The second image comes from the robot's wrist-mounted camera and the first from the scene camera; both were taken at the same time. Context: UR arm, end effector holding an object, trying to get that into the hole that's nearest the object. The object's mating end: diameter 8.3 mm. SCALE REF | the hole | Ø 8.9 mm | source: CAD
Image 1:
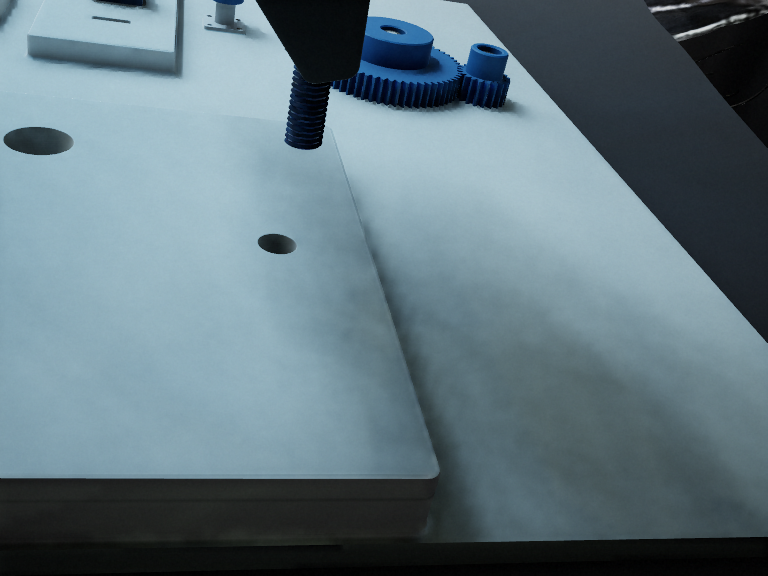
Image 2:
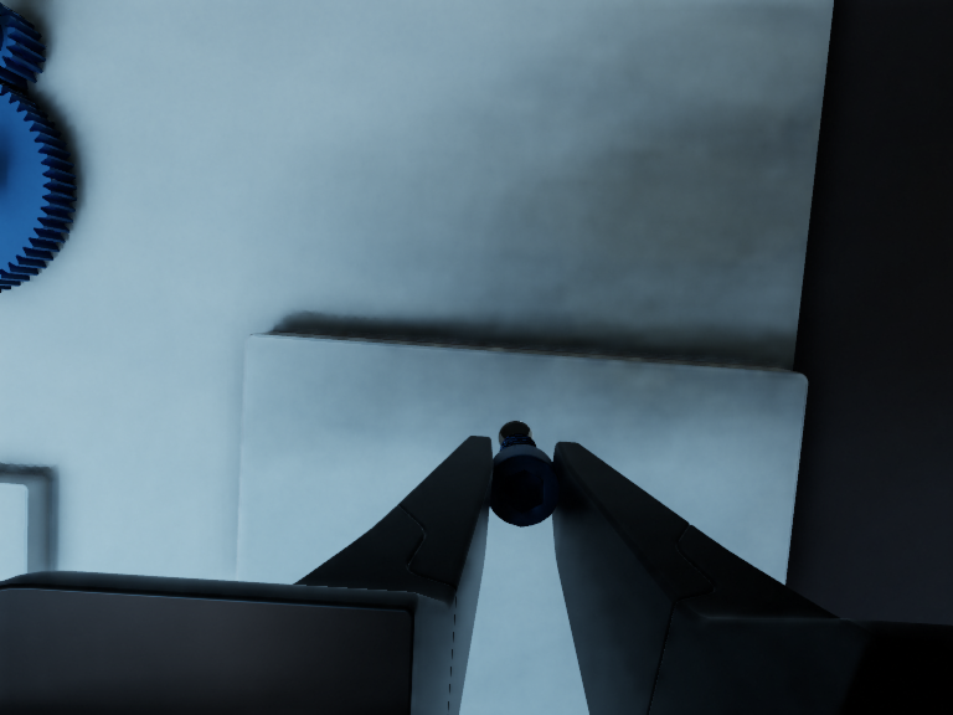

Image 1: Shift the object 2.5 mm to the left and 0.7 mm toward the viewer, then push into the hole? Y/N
Yes. It's already straight, so go ahead.
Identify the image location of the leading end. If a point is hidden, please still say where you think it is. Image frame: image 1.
(303, 142)
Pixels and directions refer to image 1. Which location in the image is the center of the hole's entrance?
(277, 243)
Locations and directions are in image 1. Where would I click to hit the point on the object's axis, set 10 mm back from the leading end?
(309, 99)
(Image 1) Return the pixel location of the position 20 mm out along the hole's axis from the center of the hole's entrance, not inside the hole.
(288, 166)
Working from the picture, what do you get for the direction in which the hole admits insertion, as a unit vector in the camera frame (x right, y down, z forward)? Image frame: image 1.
[-0.19, 0.83, 0.53]
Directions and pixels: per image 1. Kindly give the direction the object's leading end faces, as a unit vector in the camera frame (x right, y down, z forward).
[-0.18, 0.83, 0.53]
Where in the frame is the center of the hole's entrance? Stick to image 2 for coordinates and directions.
(515, 437)
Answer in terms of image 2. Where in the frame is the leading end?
(518, 451)
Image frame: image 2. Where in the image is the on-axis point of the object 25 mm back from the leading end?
(522, 485)
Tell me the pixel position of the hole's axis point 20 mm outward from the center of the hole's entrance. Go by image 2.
(518, 455)
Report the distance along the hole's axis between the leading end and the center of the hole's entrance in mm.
26.1 mm
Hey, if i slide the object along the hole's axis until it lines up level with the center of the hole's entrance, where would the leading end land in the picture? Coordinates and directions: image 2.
(515, 428)
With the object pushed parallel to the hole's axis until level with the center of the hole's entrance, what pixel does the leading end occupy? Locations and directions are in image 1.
(288, 243)
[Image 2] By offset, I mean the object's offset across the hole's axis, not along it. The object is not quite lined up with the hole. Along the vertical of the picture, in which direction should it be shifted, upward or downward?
Downward
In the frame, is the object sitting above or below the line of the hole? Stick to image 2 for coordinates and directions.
Above
